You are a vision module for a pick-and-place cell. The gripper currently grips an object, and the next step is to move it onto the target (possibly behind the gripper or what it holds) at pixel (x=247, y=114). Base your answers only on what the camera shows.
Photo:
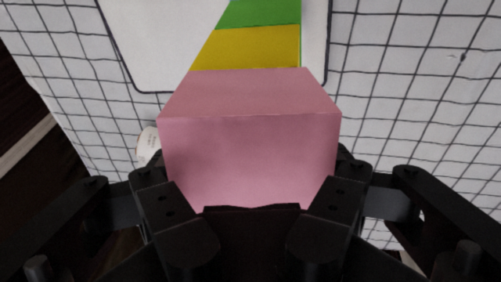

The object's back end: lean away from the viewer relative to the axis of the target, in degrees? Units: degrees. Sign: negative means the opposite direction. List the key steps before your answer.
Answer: Leading end at (249, 122)
50 mm back along its center line: (250, 165)
If it were straight, that would be at (235, 183)
The difference has a component of 17.4 px toward the viewer
At about 1.29 px/mm, that's 17.4 / 1.29 = 13.5 mm
Its back end leans asin(13.5 / 50) = 16° that way, so its leading end points away from the viewer
Answer: -16
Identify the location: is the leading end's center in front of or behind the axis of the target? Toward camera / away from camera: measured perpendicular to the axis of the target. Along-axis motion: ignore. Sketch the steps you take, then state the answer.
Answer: Leading end at (249, 122), target at (247, 114)
Gap along the axis ≈ 16.0 mm
Pushed straight on, it lands at (252, 108)
Its miss has a component of 7.4 px toward the viewer
Scale that way ≈ 1.15 px/mm
Offset = 7.4 / 1.15 = 6.4 mm
Answer: in front
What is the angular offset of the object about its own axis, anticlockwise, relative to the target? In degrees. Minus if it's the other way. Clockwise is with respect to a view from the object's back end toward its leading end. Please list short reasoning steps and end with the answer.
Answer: Across its leading end, its midline runs from (195, 124) to (303, 121)
Matched to the target, that would run from (195, 128) to (303, 117)
So it's rolled about 4° clockwise
Answer: -4
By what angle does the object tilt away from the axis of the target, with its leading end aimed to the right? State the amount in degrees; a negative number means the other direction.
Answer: -6
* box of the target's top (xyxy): [186, 65, 299, 151]
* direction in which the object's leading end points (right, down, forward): [-0.02, -0.47, 0.88]
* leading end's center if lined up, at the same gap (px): (244, 129)
